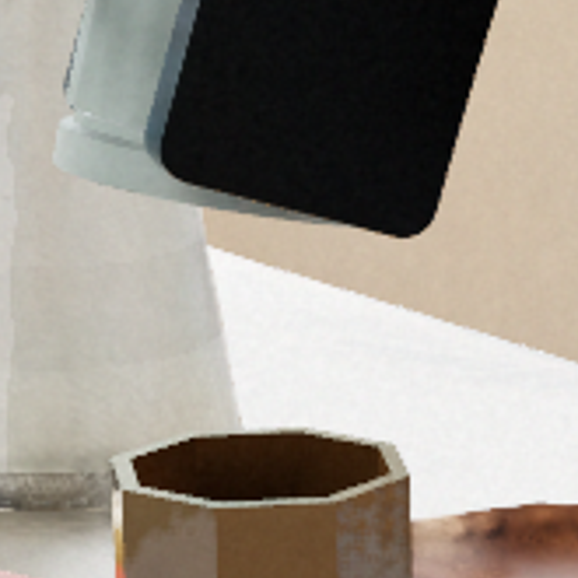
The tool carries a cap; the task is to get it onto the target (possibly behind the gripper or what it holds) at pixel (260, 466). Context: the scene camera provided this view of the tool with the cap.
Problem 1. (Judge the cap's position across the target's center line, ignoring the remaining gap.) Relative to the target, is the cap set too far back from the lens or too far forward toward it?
Too far forward toward the lens, 2 mm.

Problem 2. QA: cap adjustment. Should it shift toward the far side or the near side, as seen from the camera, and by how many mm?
Far side, 2 mm

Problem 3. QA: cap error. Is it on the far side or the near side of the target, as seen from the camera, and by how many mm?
Near side, 2 mm

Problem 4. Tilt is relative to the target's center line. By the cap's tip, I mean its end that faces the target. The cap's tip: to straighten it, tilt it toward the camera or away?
Away, by 7°.

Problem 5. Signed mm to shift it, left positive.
-1 mm

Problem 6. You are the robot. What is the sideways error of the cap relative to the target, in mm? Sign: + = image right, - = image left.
-1 mm

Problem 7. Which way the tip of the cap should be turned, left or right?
It should be turned to the right.

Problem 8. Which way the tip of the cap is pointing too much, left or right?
It points too much to the left.

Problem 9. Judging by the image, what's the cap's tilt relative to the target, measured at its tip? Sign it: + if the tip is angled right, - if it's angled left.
-10°
